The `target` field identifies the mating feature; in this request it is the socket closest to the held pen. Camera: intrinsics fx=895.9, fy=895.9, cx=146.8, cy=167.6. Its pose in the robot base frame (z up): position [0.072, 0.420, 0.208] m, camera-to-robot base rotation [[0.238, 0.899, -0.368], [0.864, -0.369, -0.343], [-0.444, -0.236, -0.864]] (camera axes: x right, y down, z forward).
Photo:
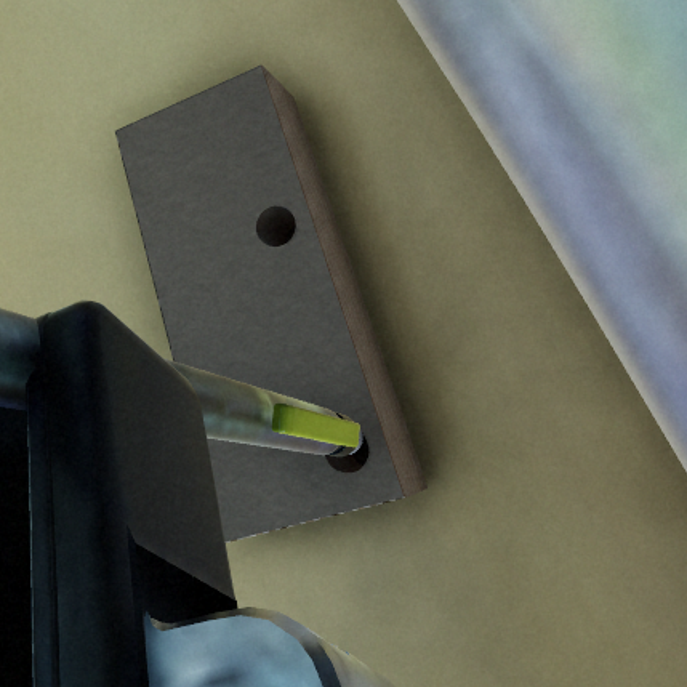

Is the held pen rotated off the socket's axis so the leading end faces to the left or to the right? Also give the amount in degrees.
1 deg right

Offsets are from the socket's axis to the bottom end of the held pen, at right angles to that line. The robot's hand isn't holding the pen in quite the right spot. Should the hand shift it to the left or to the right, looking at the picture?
It should shift it to the left.

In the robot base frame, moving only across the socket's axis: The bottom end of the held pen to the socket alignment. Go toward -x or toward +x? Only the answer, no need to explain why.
+x

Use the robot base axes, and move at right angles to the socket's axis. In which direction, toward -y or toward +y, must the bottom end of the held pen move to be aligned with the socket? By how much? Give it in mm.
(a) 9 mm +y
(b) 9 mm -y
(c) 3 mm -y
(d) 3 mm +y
c

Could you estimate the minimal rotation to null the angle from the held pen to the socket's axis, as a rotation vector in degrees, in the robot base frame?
[1, 5, 0]

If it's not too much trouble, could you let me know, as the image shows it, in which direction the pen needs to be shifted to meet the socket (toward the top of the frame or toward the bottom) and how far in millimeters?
Toward the bottom of the frame, 2 mm

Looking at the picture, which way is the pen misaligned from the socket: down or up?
Up

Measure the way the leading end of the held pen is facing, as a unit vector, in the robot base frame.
[0.08, -0.01, -1.00]

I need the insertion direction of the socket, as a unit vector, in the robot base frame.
[0.00, 0.00, -1.00]

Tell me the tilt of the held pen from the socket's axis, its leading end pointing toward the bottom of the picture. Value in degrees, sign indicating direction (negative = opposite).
5

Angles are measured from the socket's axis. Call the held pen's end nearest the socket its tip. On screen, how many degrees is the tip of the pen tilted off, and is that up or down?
5°, down
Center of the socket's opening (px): [345, 448]
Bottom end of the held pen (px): [346, 437]
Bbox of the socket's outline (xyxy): [323, 425, 368, 472]
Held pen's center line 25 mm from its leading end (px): [306, 427]
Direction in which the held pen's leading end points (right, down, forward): [0.45, 0.31, 0.84]

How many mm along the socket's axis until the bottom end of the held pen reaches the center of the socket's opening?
Unclear from nearly end-on: roughly 5 to 24 mm. A side view would settle it.
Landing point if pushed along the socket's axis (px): [357, 436]
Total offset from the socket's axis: 3 mm
